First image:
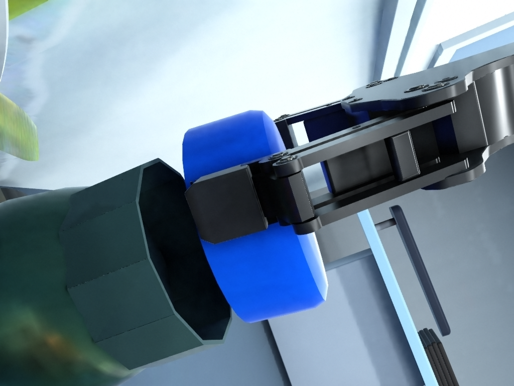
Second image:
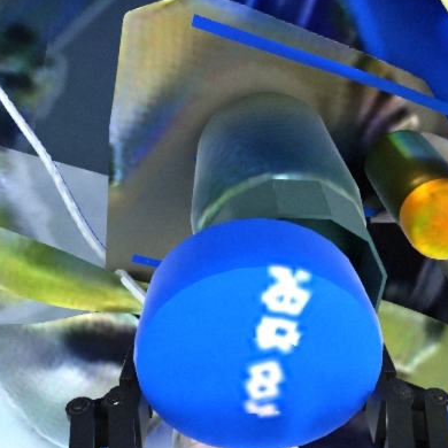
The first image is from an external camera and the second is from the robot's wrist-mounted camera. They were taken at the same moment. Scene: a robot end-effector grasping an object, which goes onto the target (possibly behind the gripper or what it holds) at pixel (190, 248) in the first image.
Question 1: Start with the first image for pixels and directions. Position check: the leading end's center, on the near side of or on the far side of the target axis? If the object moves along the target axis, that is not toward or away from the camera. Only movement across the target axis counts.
Far side

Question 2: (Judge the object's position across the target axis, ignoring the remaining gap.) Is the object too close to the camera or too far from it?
Too far

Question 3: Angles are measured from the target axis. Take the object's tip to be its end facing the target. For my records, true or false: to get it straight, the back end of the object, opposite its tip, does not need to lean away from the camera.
True

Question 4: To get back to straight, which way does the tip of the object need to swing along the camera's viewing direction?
Away from the camera

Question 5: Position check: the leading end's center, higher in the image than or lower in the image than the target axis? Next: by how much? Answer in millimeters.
4.0 mm higher

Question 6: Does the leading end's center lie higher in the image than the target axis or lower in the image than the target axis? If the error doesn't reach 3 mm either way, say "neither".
Higher

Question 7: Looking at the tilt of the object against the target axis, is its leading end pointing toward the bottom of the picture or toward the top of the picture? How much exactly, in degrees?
4° up

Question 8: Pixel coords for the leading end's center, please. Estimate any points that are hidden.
[223, 223]

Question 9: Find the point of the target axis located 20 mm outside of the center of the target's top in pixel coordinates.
[243, 228]

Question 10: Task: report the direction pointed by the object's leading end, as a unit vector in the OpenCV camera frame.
[-0.94, 0.30, 0.13]

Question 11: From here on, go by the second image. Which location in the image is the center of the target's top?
[294, 293]

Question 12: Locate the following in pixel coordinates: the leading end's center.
[255, 313]

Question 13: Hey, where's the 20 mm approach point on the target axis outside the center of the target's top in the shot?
[302, 332]

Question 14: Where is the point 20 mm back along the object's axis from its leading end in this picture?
[257, 354]

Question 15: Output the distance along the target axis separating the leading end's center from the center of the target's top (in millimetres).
10.1

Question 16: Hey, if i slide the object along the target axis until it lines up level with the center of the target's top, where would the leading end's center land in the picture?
[253, 294]

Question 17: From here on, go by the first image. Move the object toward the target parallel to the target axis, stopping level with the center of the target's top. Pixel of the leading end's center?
[199, 233]
